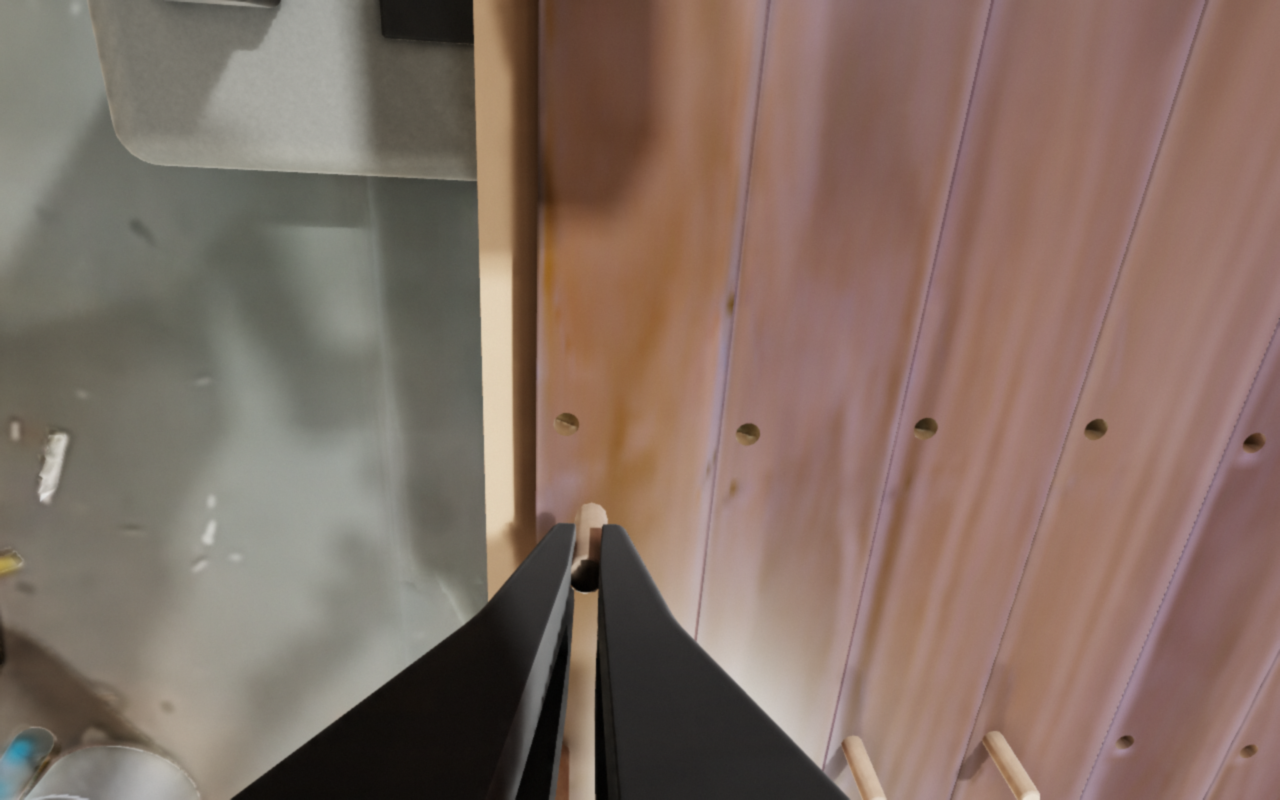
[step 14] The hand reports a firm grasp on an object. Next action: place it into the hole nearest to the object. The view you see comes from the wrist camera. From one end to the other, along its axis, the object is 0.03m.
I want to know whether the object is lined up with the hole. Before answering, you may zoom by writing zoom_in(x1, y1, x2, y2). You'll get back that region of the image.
zoom_in(430, 340, 770, 680)
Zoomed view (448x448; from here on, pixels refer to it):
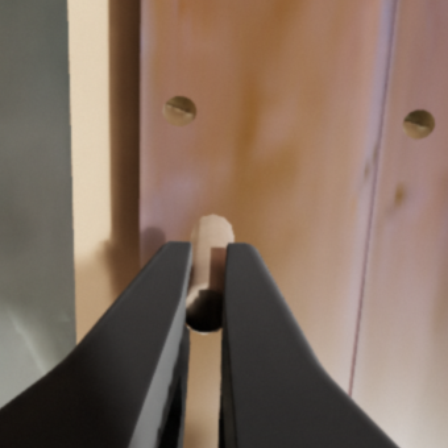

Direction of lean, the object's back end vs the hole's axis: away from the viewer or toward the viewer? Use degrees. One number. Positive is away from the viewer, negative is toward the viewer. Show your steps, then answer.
If it were straight, the object would be seen about 33° from end-on
It's seen about 15° from end-on
Its back end leans 33 - 15 = 18° toward the viewer, so its leading end points away from the viewer
Final answer: -18

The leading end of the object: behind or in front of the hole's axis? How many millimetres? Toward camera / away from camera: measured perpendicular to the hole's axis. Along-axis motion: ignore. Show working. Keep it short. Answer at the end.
Leading end at (212,233), hole at (179,111)
Gap along the axis ≈ 30.9 mm
Pushed straight in, it lands at (209,130)
Its miss has a component of 18.9 px away from the viewer
Scale that way ≈ 5.55 px/mm
Offset = 18.9 / 5.55 = 3.4 mm
Final answer: 3.4 mm behind

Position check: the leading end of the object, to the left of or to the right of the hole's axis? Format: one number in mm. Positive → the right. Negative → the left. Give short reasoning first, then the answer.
Leading end at (212,233), hole at (179,111)
Gap along the axis ≈ 30.9 mm
Pushed straight in, it lands at (209,130)
Its miss has a component of 29.7 px to the right
Scale that way ≈ 6.19 px/mm
Offset = 29.7 / 6.19 = 4.8 mm
Final answer: 4.8

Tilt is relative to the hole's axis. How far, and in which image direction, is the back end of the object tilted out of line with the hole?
3° to the left

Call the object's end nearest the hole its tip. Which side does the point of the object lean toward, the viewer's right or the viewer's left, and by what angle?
The viewer's right, 3°
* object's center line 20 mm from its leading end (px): (208,280)
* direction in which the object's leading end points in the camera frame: [-0.04, -0.11, 0.99]
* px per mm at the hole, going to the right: 6.2
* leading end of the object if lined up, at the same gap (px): (176,212)
